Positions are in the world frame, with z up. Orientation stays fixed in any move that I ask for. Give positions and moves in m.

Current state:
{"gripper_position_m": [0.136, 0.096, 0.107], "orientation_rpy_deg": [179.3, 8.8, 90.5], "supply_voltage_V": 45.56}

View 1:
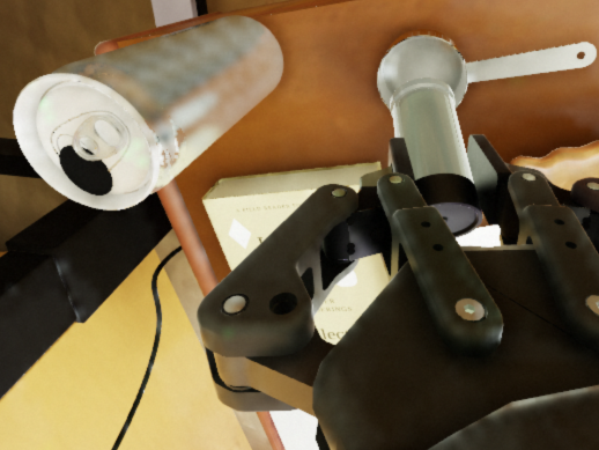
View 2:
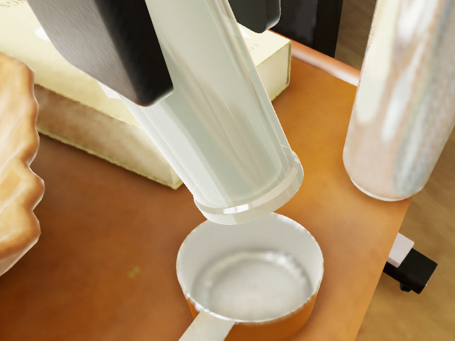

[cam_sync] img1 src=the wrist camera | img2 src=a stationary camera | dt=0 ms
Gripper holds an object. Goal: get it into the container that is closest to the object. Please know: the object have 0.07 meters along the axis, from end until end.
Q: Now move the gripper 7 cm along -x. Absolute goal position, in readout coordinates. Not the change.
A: [0.066, 0.096, 0.107]
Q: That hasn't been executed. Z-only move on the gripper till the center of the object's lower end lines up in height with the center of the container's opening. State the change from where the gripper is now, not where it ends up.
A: [0.000, 0.000, -0.038]
